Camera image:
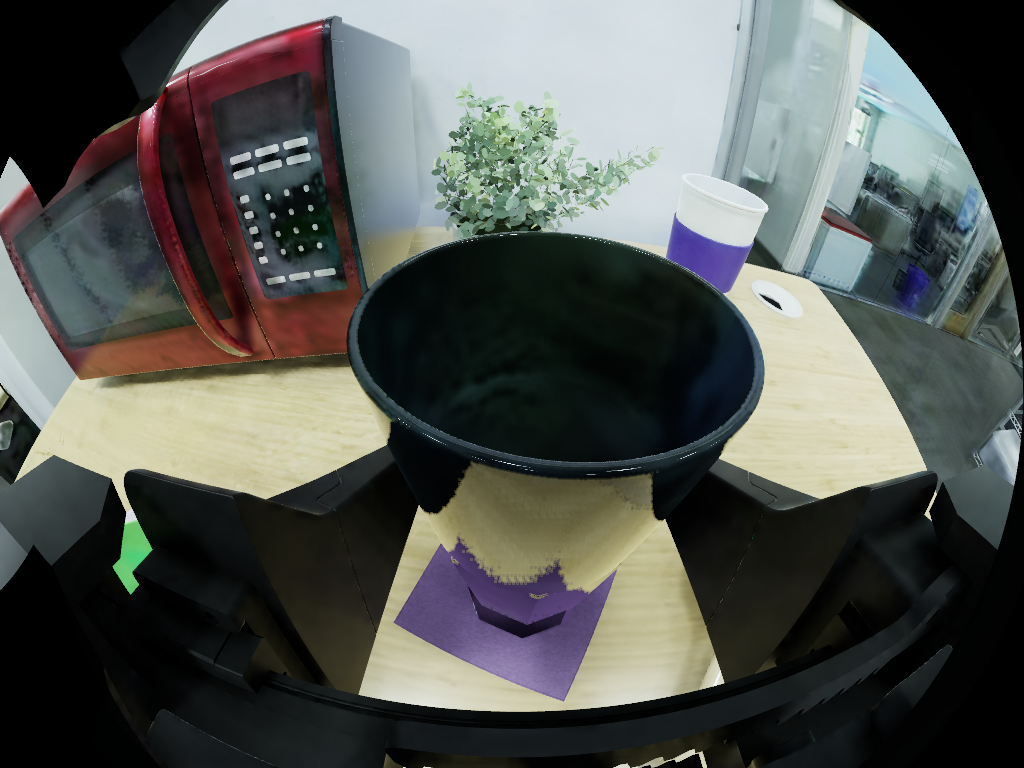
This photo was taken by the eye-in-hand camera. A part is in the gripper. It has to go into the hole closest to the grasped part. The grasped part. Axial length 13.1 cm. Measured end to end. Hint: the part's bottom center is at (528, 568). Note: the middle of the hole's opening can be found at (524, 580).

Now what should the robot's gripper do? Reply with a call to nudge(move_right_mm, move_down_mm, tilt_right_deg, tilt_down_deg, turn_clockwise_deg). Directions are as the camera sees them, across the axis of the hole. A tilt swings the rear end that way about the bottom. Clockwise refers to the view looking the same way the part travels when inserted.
nudge(-0.2, 0.0, 1, 6, 0)

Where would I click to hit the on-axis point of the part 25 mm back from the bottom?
(531, 546)

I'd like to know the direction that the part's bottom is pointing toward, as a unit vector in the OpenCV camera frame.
[-0.02, 0.74, 0.67]

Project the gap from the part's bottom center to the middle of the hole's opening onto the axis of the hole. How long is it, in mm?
Hard to tell when looking along the axis: roughly 24 to 45 mm. A look from the side would help.

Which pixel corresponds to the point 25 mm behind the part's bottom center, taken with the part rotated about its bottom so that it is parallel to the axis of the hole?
(532, 552)

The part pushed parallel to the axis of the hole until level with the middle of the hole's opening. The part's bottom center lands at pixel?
(524, 580)

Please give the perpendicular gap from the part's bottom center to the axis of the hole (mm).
0.2
